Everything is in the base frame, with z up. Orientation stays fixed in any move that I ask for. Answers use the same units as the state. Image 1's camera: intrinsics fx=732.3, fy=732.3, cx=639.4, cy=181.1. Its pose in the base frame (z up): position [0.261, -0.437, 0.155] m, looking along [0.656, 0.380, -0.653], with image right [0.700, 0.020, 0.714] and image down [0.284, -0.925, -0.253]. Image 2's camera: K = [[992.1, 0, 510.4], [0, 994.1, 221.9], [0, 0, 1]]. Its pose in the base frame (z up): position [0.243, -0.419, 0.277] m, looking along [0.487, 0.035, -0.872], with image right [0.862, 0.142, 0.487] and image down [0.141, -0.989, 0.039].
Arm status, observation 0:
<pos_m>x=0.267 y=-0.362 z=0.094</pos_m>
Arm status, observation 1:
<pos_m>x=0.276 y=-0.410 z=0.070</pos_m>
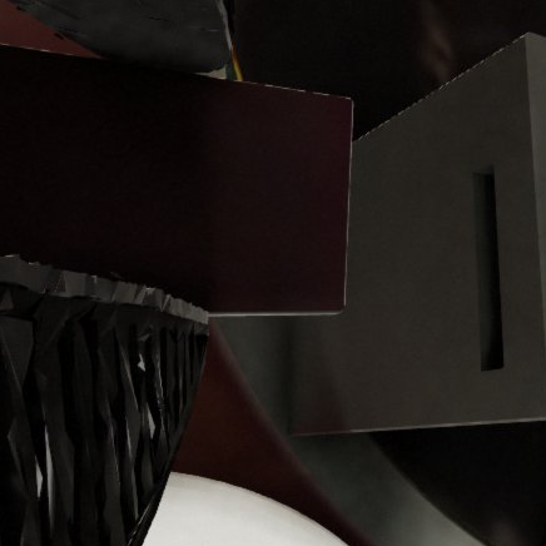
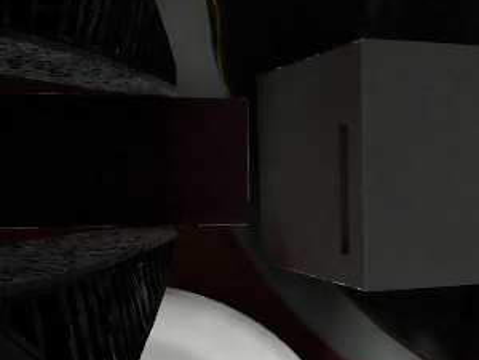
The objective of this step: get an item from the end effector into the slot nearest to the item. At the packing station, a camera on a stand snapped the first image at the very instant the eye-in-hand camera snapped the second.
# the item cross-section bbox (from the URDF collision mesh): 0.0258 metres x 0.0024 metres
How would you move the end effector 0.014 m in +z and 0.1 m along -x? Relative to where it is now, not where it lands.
x=-0.100 y=0.000 z=0.014
